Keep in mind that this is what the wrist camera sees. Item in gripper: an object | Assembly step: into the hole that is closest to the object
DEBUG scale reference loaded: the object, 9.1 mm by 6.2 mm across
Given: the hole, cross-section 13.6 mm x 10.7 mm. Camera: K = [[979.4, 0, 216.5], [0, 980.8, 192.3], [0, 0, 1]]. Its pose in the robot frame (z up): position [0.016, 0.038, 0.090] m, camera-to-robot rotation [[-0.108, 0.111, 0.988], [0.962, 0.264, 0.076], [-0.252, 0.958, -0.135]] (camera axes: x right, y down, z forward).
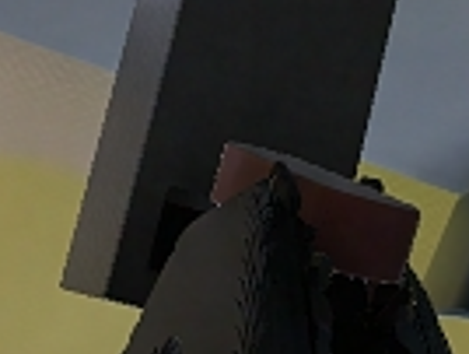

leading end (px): (246,174)
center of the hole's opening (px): (206,240)
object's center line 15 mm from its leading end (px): (305,205)
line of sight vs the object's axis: 24 degrees
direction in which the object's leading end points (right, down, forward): [-0.33, -0.20, 0.92]
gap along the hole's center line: 20.9 mm
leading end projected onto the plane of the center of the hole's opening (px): (173,181)

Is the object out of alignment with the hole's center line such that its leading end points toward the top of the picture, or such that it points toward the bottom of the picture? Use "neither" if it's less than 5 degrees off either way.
up

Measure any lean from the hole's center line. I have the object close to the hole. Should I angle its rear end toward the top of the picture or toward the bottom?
Top

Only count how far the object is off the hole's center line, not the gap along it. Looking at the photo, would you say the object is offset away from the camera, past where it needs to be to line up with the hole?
No

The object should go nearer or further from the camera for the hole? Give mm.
Further, 4.3 mm.

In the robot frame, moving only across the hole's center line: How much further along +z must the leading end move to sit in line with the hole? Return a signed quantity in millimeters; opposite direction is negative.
5.7

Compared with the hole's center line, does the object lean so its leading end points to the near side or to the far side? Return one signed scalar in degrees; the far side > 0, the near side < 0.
4

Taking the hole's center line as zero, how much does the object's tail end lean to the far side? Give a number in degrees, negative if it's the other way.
-4

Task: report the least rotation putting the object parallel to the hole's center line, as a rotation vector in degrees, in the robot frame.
[-4, -13, 0]

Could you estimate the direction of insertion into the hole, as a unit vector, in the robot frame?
[0.95, -0.31, 0.00]

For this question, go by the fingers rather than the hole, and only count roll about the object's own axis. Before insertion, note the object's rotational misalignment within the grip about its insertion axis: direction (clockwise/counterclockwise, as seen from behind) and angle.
Counterclockwise, 7°

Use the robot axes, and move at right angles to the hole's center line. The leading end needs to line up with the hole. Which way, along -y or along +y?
+y
